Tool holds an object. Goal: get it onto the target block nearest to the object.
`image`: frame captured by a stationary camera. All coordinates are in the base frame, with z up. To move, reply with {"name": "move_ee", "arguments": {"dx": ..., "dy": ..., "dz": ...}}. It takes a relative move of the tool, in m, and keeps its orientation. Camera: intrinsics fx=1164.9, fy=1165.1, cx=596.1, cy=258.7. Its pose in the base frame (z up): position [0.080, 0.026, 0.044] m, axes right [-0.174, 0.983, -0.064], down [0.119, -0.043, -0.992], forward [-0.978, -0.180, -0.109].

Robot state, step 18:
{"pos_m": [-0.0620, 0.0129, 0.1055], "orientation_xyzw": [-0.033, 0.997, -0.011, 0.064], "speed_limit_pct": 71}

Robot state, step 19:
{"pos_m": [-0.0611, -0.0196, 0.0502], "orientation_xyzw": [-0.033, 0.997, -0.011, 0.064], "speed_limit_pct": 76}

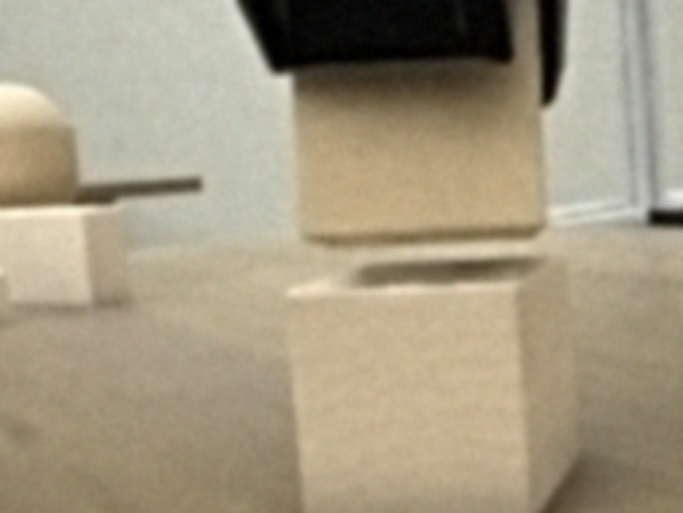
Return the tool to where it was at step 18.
{"name": "move_ee", "arguments": {"dx": -0.0009, "dy": 0.0325, "dz": 0.0553}}

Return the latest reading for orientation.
[-0.033, 0.997, -0.011, 0.064]
